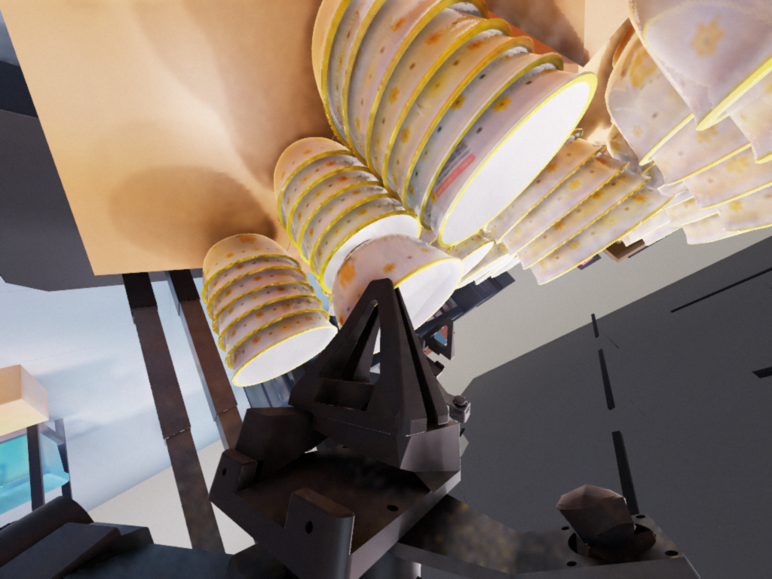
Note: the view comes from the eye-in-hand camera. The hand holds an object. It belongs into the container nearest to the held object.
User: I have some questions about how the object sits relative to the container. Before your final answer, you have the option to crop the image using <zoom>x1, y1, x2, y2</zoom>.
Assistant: <zoom>250, 160, 470, 380</zoom>
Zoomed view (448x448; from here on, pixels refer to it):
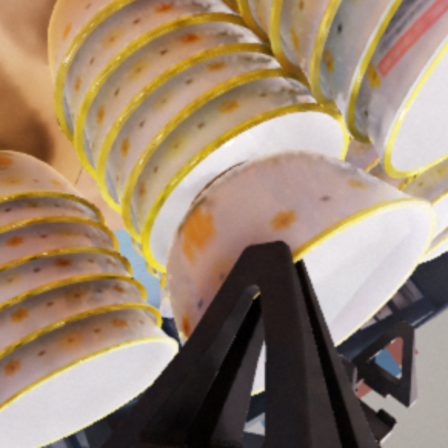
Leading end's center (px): (239, 209)
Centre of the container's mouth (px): (253, 201)
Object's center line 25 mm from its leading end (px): (268, 245)
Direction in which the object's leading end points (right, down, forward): [-0.56, -0.71, 0.43]
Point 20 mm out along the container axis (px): (274, 231)
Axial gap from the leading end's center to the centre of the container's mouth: 6.4 mm
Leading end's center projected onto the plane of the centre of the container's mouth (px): (232, 199)
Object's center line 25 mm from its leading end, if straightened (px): (267, 250)
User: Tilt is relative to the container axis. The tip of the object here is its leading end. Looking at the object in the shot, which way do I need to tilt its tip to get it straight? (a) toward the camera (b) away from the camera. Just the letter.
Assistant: a
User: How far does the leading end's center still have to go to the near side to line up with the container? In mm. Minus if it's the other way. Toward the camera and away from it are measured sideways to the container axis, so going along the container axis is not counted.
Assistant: -15.0
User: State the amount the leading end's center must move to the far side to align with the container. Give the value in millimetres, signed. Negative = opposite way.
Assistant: 15.0
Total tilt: 8.8°
